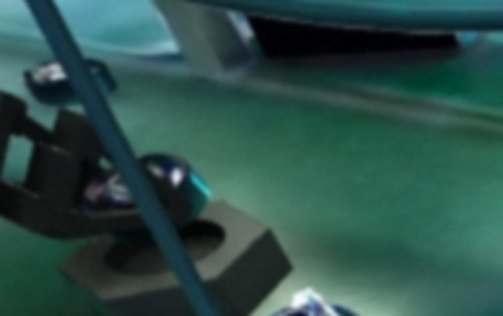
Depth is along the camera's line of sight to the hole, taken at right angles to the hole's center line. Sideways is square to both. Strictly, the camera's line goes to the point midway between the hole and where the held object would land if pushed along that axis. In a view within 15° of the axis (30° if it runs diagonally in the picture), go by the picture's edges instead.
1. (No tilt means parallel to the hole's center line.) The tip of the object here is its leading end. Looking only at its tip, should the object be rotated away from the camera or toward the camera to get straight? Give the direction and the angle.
Toward the camera, 4.1°
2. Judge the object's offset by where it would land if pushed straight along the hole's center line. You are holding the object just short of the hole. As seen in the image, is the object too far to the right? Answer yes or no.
Yes
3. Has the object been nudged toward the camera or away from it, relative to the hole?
Away from it
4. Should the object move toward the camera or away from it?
toward
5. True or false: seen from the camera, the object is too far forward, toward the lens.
False
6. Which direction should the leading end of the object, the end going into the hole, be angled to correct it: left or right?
left
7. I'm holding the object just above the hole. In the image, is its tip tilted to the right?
Yes
